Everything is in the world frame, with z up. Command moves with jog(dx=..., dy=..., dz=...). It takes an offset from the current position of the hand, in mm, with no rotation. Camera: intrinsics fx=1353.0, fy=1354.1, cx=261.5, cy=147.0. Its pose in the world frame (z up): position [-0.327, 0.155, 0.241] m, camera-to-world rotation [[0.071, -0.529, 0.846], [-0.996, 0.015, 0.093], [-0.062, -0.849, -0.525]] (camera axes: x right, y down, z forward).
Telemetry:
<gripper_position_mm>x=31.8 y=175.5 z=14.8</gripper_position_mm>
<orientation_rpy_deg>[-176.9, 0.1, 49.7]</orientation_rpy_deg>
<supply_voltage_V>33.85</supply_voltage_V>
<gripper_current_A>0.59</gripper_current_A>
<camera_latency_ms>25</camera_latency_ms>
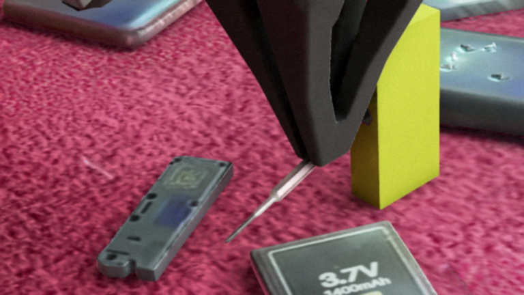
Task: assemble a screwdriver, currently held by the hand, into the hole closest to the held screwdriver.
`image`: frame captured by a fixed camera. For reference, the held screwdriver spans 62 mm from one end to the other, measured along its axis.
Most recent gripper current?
0.59 A

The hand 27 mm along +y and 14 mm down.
jog(dx=0.0, dy=27.0, dz=-14.0)
